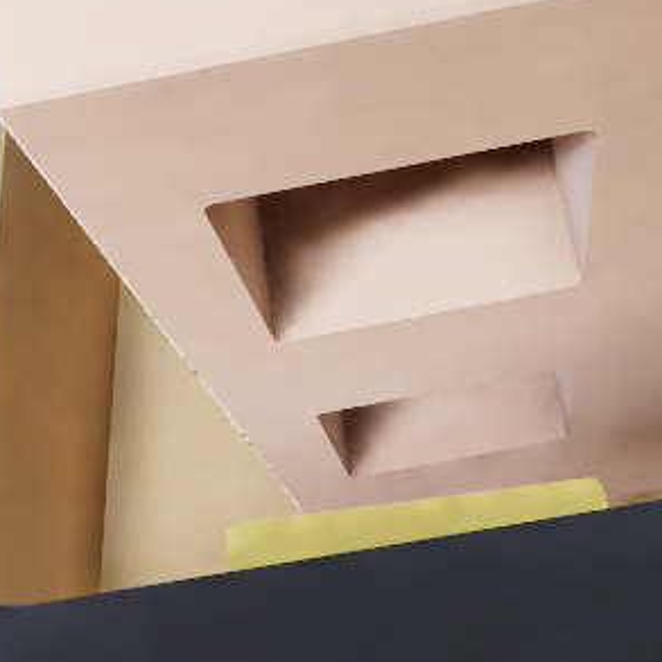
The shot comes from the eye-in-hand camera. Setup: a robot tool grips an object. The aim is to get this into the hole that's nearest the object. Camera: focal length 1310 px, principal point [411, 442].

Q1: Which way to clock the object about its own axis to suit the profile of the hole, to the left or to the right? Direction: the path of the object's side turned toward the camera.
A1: Left
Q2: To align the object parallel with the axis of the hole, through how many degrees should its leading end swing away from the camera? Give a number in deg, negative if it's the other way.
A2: -5
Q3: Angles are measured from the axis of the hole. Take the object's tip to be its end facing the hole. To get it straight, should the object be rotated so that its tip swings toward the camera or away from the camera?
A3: Toward the camera
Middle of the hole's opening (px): [415, 250]
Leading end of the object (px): [412, 553]
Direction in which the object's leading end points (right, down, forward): [-0.14, -0.92, 0.37]
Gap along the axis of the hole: 28 mm
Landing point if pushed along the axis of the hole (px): [361, 259]
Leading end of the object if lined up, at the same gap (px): [469, 543]
